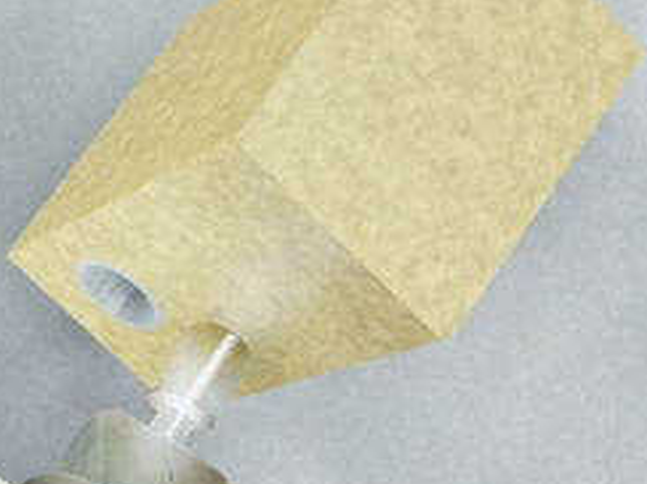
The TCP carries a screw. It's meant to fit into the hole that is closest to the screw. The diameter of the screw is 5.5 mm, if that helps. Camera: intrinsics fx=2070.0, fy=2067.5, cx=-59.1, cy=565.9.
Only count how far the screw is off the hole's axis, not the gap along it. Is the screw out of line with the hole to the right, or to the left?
right

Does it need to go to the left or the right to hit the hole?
left

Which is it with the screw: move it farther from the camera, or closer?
Move it farther from the camera, 6 mm.

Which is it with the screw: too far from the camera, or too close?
Too close to the camera, 6 mm.

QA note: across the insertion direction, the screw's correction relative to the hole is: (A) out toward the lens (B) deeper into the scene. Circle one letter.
B

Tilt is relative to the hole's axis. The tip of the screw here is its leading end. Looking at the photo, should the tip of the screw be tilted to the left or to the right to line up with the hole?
To the right.

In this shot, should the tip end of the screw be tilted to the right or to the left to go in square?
It should be tilted to the right.
